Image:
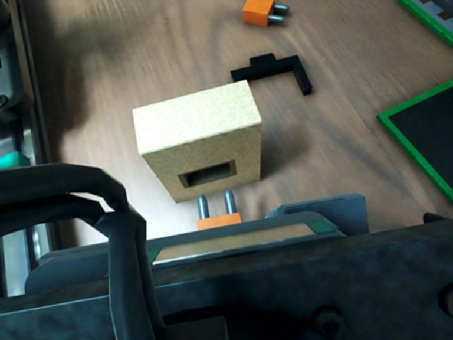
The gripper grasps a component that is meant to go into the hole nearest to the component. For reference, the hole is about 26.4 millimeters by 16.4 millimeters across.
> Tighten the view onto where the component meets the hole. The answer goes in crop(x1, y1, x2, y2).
crop(150, 120, 280, 250)
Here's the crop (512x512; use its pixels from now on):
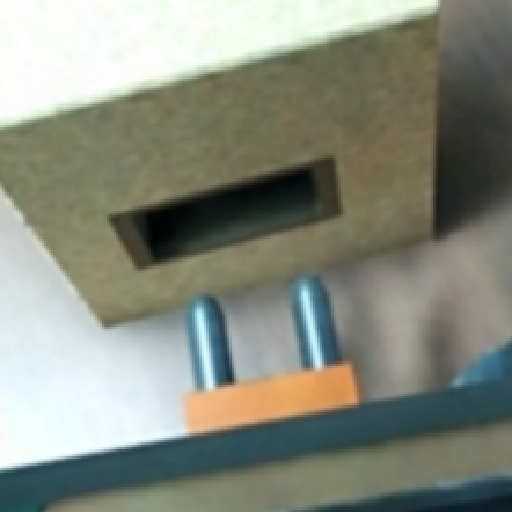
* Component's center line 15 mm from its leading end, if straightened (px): (280, 391)
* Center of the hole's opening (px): (231, 216)

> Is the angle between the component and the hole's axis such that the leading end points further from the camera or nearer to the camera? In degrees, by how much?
Nearer, 3.7 degrees

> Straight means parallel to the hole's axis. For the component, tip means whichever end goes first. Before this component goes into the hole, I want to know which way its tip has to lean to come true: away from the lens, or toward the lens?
Away from the lens

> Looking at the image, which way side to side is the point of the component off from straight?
Right

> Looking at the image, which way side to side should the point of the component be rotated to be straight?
Left

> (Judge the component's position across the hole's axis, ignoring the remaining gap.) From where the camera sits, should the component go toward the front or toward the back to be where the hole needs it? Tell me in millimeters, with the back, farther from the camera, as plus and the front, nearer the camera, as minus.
+5.5 mm

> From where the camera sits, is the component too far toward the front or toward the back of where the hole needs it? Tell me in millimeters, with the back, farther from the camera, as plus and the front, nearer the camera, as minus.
-5.5 mm
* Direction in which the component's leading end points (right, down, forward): [-0.18, -0.91, 0.38]

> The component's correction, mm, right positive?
-0.6 mm
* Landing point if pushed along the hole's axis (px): (231, 198)
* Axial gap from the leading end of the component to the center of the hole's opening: 14.1 mm
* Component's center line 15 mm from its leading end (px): (272, 395)
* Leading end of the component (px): (254, 288)
